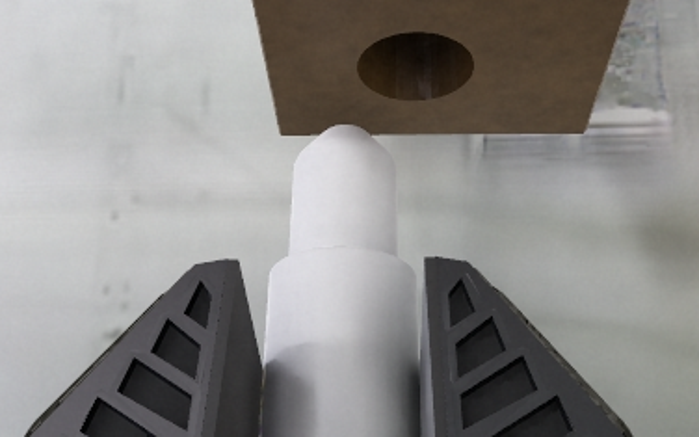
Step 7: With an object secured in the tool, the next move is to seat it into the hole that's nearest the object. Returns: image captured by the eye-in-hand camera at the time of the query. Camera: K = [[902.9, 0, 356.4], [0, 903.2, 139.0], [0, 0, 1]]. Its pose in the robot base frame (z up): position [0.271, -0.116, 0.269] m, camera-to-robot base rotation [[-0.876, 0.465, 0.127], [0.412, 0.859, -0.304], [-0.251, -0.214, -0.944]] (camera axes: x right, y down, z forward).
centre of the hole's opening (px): (415, 68)
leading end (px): (345, 135)
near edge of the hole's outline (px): (417, 32)
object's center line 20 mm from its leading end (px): (343, 268)
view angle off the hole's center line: 54 degrees
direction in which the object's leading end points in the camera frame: [0.01, -0.84, 0.53]
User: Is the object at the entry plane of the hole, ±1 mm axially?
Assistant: no
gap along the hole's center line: 0.82 cm
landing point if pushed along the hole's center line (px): (347, 86)
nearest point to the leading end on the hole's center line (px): (416, 118)
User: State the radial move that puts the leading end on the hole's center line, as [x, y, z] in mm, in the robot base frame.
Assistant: [-10.0, 3.2, 2.0]
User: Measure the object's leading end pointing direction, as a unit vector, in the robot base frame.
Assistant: [-0.33, -0.88, -0.33]
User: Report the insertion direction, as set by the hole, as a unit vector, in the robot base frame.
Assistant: [-0.34, -0.89, -0.31]
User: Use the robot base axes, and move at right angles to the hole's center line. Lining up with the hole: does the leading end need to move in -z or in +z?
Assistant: +z
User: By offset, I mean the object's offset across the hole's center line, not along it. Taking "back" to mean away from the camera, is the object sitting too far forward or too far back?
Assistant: too far back
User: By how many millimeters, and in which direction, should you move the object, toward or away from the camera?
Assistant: 4.5 mm toward the camera
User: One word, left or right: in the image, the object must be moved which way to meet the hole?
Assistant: right
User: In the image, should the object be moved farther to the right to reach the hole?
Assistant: Yes
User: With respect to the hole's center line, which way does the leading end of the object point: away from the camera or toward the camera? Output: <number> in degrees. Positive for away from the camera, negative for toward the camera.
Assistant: +1
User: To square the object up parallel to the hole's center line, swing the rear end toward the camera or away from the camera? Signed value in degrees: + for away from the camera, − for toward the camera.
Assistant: +1
